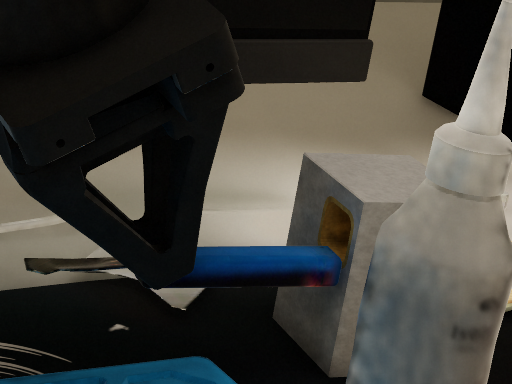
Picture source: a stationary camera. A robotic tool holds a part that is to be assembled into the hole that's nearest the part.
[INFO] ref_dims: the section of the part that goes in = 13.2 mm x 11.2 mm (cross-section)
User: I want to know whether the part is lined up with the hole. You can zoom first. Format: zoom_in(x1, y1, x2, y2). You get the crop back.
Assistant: zoom_in(160, 150, 390, 380)
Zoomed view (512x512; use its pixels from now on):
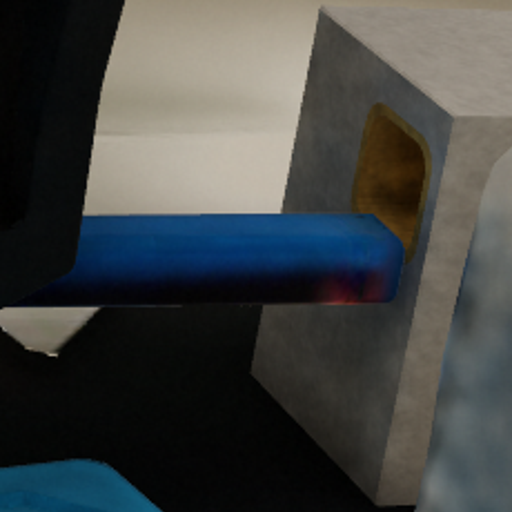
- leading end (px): (389, 257)
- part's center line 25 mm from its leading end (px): (243, 259)
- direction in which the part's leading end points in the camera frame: [0.89, 0.01, 0.45]
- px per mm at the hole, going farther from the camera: 3.1
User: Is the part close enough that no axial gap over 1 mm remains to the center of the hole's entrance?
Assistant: yes
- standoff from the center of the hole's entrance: 0.7 mm
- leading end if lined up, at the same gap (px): (387, 180)
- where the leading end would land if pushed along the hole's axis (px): (393, 257)
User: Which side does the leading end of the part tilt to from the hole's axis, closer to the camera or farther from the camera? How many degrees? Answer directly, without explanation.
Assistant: 1° farther
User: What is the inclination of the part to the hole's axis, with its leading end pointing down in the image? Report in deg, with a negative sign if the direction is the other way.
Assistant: 0
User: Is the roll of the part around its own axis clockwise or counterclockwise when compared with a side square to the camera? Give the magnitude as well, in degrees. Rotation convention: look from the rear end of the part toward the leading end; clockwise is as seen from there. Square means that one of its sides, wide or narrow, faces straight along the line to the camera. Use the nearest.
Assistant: 24° clockwise
